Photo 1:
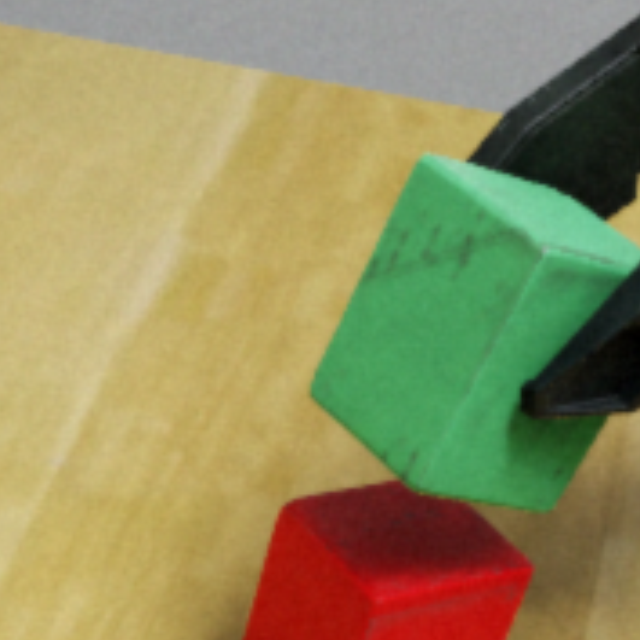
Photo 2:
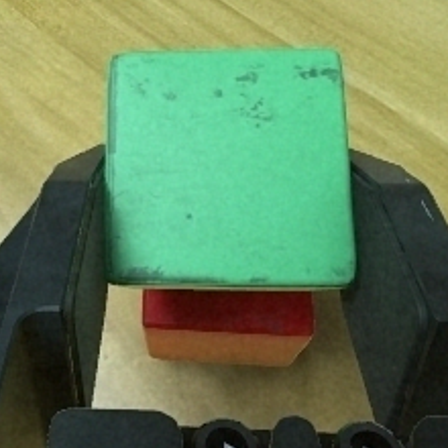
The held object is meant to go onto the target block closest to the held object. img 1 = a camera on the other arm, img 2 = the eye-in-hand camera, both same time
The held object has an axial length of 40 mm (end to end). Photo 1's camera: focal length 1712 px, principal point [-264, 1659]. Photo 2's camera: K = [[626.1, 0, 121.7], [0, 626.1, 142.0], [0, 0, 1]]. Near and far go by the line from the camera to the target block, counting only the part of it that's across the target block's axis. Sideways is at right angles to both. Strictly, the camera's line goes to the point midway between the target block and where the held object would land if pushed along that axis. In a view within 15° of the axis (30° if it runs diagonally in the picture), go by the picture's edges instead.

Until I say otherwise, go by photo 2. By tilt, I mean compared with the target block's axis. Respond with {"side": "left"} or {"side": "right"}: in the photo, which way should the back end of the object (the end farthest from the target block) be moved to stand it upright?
{"side": "left"}

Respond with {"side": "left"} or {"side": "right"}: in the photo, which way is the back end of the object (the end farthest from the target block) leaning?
{"side": "right"}

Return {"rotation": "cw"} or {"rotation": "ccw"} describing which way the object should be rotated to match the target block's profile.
{"rotation": "cw"}

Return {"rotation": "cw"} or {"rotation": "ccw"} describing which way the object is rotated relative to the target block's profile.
{"rotation": "ccw"}

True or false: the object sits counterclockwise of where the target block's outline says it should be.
True.

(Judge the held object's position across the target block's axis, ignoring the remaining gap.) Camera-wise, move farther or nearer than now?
Nearer

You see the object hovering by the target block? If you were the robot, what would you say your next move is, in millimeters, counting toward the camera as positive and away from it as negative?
+5 mm

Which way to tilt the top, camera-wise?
Away from the camera.

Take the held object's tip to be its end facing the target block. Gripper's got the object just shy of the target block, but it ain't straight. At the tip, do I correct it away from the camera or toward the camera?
Toward

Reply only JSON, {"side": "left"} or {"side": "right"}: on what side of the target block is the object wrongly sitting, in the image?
{"side": "left"}

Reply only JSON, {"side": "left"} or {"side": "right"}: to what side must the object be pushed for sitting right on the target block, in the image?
{"side": "right"}

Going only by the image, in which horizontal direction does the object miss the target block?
Leftward
